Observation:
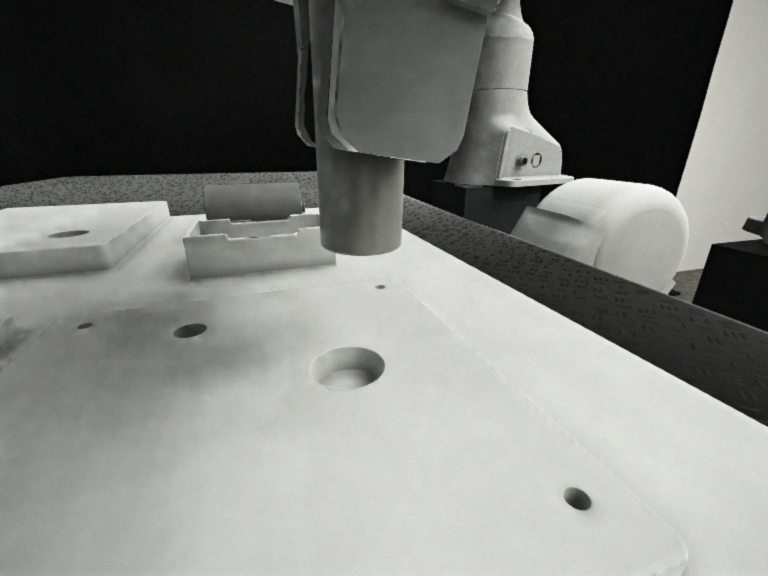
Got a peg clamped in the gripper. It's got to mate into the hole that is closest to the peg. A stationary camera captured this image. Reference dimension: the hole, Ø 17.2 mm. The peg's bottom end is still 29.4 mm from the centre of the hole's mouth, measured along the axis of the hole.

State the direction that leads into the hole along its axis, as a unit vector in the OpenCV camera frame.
[0.00, 0.93, 0.37]
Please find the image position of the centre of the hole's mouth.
(347, 365)
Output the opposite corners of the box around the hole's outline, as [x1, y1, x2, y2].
[310, 346, 384, 388]
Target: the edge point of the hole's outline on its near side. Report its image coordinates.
(347, 388)
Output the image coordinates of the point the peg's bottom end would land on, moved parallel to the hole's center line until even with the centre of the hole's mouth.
(364, 367)
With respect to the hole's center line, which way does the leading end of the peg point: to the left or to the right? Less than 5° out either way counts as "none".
none
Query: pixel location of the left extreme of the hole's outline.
(309, 367)
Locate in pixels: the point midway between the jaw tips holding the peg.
(355, 159)
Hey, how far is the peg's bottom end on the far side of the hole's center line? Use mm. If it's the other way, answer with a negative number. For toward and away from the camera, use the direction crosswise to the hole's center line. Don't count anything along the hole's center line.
-1.4
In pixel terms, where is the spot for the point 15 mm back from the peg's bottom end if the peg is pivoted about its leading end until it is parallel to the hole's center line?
(359, 167)
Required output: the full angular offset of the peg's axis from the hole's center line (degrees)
1.3°
